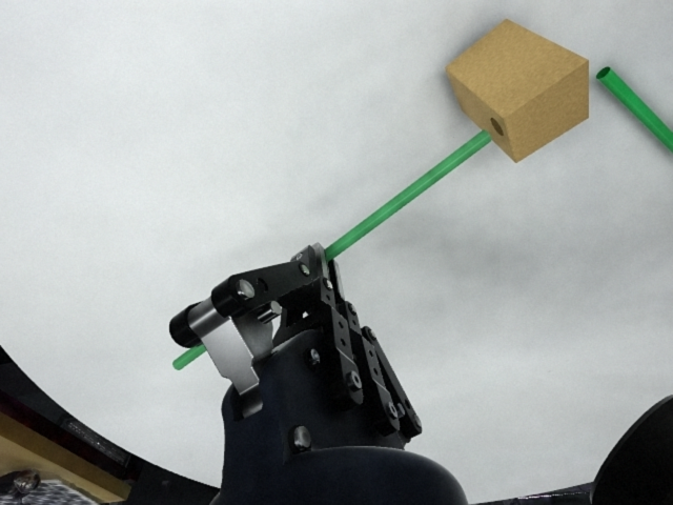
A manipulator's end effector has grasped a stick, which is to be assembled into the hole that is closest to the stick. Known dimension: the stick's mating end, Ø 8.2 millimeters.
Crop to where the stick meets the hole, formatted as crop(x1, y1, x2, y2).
crop(420, 80, 530, 190)
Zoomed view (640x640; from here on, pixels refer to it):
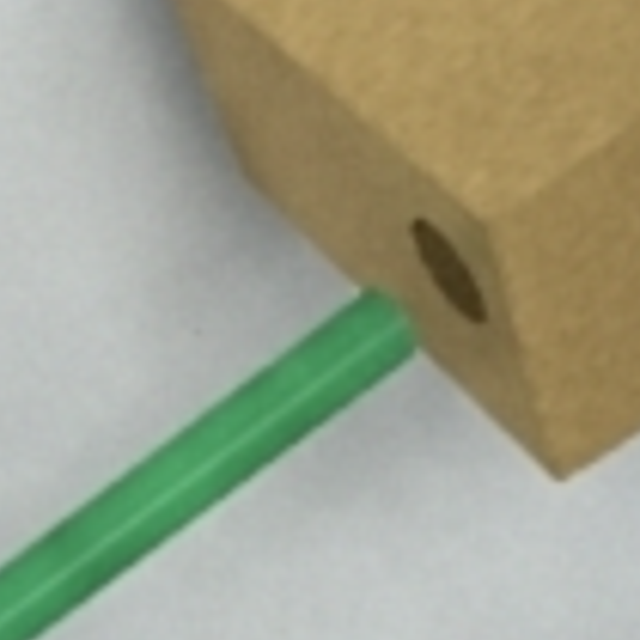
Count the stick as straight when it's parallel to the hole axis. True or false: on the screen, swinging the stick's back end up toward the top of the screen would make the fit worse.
False
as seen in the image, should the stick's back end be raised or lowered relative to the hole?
it should be raised.
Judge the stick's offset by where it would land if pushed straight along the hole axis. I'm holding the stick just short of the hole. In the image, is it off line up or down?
down
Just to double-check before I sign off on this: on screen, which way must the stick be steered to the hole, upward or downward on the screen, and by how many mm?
Upward, 0.9 mm
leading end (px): (389, 323)
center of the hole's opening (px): (448, 271)
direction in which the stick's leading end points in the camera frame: [0.79, -0.58, -0.17]
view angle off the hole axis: 77°
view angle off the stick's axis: 68°
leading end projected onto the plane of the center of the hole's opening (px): (447, 283)
